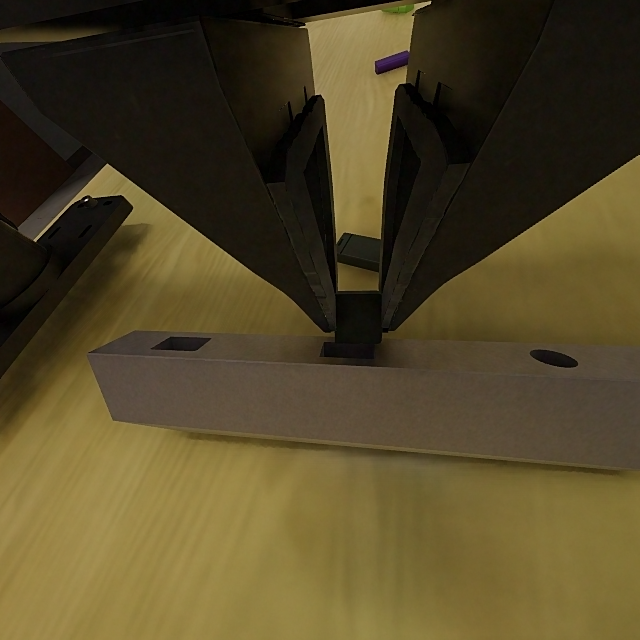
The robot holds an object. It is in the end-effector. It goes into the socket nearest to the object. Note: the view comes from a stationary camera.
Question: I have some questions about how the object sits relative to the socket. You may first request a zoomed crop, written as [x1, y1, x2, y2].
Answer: [260, 250, 400, 390]
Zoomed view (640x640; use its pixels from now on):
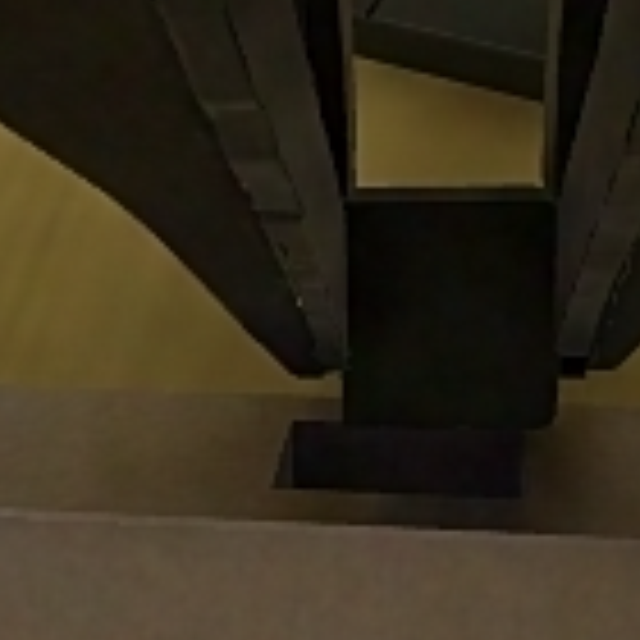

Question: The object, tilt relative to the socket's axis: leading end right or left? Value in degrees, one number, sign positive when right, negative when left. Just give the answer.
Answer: 1

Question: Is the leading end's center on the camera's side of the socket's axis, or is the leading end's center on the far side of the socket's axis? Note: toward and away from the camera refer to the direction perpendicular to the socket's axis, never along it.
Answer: far side

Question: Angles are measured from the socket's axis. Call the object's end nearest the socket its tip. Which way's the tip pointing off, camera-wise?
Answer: Toward the camera.

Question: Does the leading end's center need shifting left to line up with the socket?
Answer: yes

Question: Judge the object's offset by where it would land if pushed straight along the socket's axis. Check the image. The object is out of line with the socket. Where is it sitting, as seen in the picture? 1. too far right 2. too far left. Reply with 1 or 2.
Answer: 1

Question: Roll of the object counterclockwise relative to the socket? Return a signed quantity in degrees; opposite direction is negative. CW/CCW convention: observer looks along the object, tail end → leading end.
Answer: 1

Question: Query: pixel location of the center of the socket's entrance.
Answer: [402, 456]

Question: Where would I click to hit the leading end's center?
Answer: [447, 412]

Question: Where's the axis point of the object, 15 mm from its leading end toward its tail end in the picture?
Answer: [448, 226]

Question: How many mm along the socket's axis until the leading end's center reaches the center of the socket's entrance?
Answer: 1 mm

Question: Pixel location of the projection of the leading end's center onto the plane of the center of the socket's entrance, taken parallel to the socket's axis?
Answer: [447, 420]

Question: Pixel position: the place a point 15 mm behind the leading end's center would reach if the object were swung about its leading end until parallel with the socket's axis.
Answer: [452, 231]
